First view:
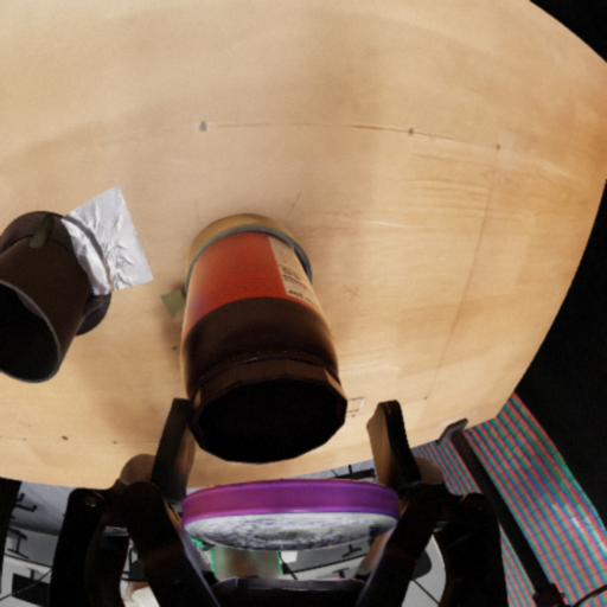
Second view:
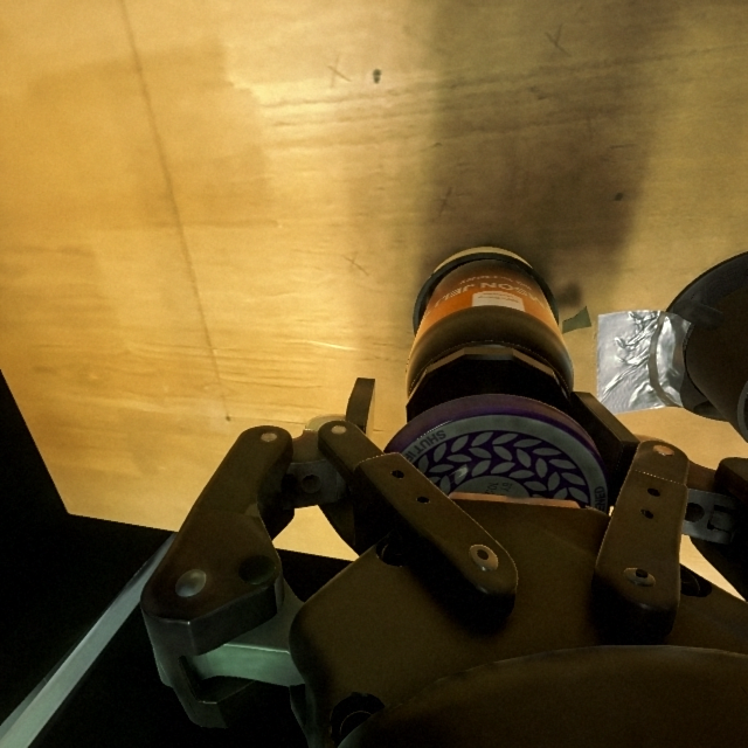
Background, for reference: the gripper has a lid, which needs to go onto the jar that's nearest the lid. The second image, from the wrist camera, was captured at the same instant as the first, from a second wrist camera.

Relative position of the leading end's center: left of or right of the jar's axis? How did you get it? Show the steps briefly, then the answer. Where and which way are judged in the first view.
Leading end at (290, 514), jar at (270, 428)
Gap along the axis ≈ 35.0 mm
Pushed straight on, it lands at (272, 427)
Its miss has a component of 1.8 px right
Scale that way ≈ 2.67 px/mm
Offset = 1.8 / 2.67 = 0.7 mm
=> Right

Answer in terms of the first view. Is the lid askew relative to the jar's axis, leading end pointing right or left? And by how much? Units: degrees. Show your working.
Leading end at (290, 514)
10 mm back along its center line: (292, 544)
If it were straight, that would be at (297, 543)
The difference has a component of 5.4 px left
At about 3.35 px/mm, that's 5.4 / 3.35 = 1.6 mm
Its tail end leans asin(1.6 / 10) = 9° that way, so its leading end points right
=> 9° right

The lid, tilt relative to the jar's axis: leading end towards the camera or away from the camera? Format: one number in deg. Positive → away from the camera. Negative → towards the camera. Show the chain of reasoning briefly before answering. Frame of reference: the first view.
If it were straight, the lid would be seen about 73° from end-on
It's seen about 75° from end-on
Its tail end leans 75 - 73 = 2° away from the camera, so its leading end points towards the camera
=> -2
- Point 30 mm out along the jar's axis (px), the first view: (285, 501)
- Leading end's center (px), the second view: (484, 493)
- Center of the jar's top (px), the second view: (486, 428)
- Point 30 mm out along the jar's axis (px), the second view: (487, 481)
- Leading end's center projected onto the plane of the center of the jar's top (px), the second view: (484, 429)

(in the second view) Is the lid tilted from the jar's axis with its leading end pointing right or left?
Left
